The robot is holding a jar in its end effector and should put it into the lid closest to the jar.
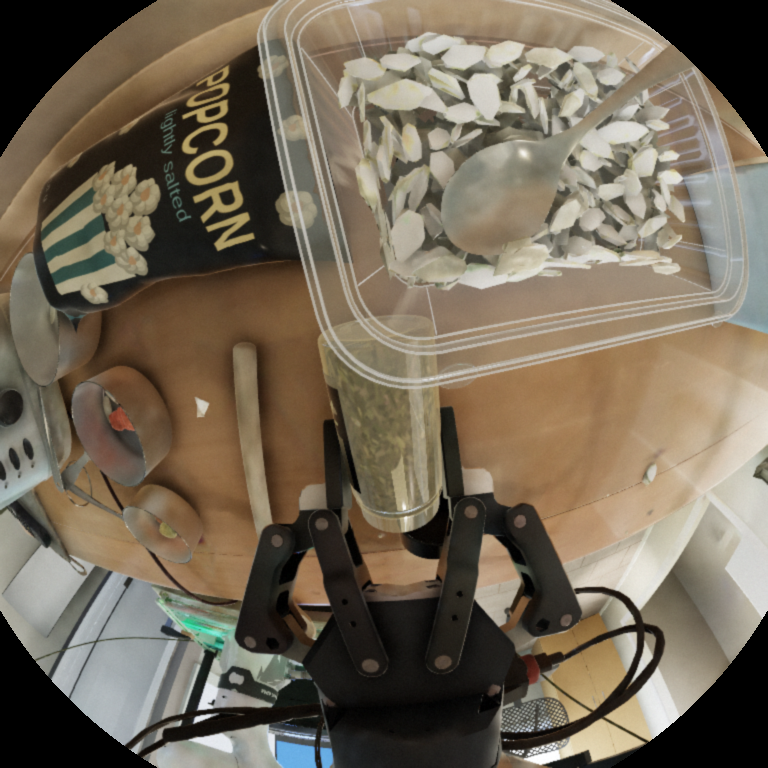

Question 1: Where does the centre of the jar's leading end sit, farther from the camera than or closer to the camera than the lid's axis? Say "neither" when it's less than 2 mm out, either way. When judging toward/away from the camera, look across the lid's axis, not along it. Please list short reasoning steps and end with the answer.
Leading end at [400, 503], lid at [438, 513]
Gap along the axis ≈ 16.1 mm
Pushed straight in, it lands at [403, 525]
Its miss has a component of 8.0 px closer to the camera
Scale that way ≈ 1.32 px/mm
Offset = 8.0 / 1.32 = 6.1 mm
Answer: closer
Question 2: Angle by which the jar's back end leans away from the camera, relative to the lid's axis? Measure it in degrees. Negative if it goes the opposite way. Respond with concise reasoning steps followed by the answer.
If it were straight, the jar would be seen about 48° from end-on
It's seen about 45° from end-on
Its back end leans 48 - 45 = 3° closer to the camera, so its leading end points farther from the camera
Answer: -3
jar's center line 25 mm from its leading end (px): [394, 463]
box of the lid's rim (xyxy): [399, 489, 478, 543]
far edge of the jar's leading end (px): [399, 478]
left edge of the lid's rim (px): [398, 517]
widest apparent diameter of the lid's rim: 79 px
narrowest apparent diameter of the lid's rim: 54 px
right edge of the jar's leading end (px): [439, 499]
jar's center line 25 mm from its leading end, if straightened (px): [394, 461]
